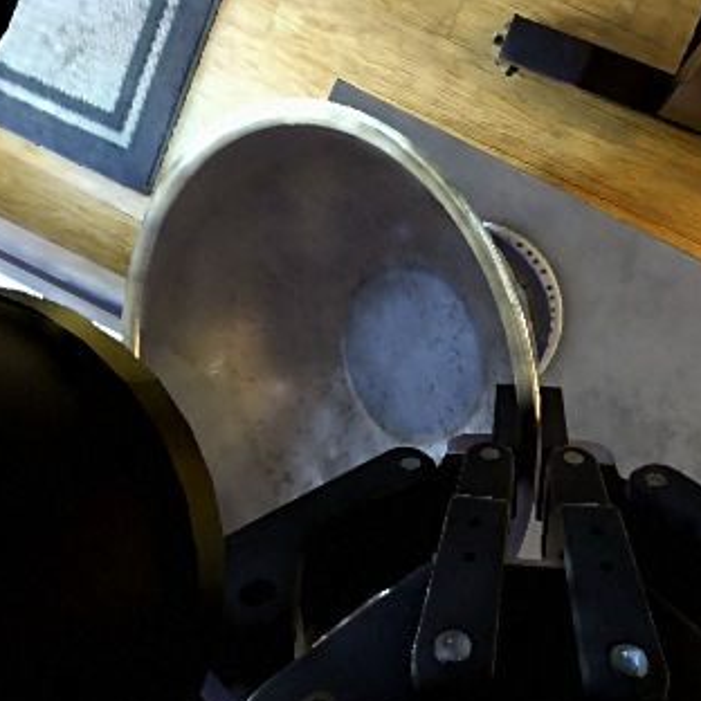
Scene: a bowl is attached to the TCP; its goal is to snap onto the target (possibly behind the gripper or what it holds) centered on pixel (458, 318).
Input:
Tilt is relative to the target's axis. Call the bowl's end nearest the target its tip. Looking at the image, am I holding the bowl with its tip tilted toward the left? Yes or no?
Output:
No
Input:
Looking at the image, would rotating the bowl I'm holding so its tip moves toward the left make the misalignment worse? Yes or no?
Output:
No
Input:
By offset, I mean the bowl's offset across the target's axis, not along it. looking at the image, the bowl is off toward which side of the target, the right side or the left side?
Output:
the left side
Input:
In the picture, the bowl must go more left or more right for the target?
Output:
More right
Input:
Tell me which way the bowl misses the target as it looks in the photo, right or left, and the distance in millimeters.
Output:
Left, 18 millimeters
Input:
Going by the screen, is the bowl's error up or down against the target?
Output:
The error is down on the screen.
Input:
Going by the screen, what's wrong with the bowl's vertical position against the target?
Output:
It's low
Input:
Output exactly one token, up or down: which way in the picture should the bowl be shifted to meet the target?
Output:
up
